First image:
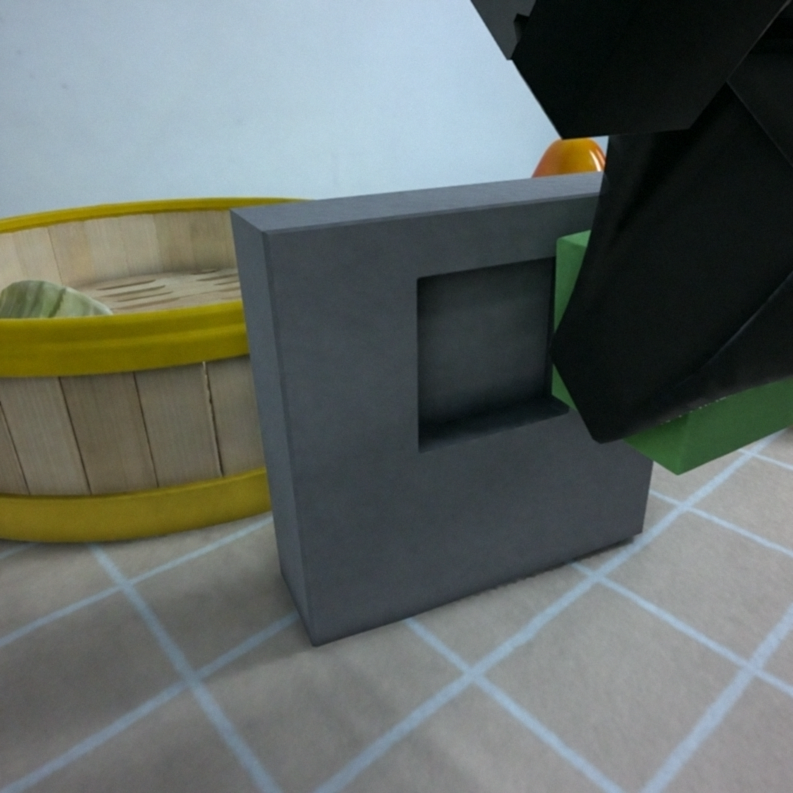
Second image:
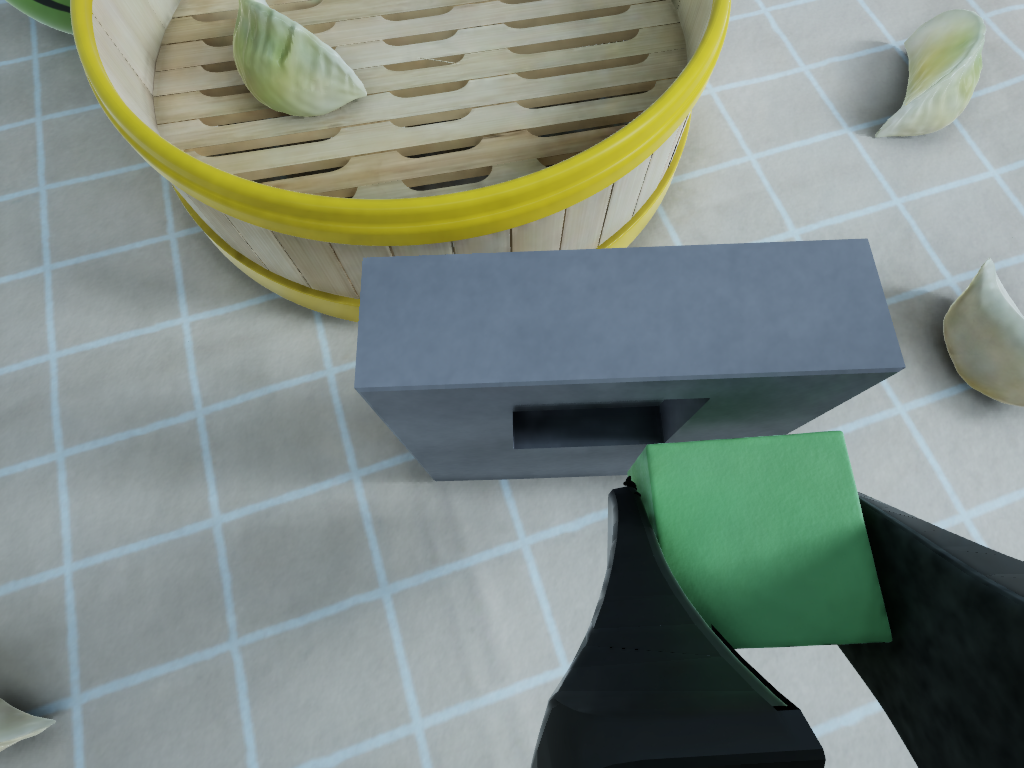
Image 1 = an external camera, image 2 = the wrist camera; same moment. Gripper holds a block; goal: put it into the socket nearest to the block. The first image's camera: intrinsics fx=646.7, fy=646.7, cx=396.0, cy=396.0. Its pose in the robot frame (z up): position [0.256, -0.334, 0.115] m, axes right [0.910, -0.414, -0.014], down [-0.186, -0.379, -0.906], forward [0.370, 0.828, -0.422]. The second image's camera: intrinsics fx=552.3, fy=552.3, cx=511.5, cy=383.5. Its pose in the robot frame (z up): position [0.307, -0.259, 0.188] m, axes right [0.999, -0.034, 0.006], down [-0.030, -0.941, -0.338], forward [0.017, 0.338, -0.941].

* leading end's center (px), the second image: [718, 453]
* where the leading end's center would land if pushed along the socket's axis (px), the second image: [711, 410]
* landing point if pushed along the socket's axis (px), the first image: [590, 289]
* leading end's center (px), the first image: [620, 300]

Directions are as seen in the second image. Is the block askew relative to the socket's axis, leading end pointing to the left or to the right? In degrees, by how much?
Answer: 0°

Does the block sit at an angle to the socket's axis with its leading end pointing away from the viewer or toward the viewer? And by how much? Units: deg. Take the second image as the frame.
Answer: toward, 2°

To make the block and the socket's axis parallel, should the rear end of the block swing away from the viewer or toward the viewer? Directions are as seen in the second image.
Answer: toward
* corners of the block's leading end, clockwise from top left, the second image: [643, 443], [844, 429], [777, 460], [626, 470]

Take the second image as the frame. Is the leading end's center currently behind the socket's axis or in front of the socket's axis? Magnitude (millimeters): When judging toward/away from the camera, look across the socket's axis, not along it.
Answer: in front, 5 mm

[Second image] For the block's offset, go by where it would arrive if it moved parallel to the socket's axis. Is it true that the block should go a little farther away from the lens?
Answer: Yes
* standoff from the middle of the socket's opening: 9 mm
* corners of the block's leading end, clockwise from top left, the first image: [553, 238], [693, 201], [674, 350], [550, 394]
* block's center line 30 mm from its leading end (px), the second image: [745, 609]
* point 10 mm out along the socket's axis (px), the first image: [527, 370]
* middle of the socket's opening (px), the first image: [500, 353]
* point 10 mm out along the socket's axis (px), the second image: [602, 470]

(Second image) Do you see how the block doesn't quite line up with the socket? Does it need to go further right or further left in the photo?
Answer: It needs to go further left.

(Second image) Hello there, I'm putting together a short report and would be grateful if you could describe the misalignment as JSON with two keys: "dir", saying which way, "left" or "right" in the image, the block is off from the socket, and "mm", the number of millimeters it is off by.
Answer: {"dir": "right", "mm": 25}

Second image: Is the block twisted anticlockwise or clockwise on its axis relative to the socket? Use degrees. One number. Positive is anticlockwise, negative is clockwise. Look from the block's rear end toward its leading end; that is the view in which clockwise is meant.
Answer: 5
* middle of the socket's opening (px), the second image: [598, 427]
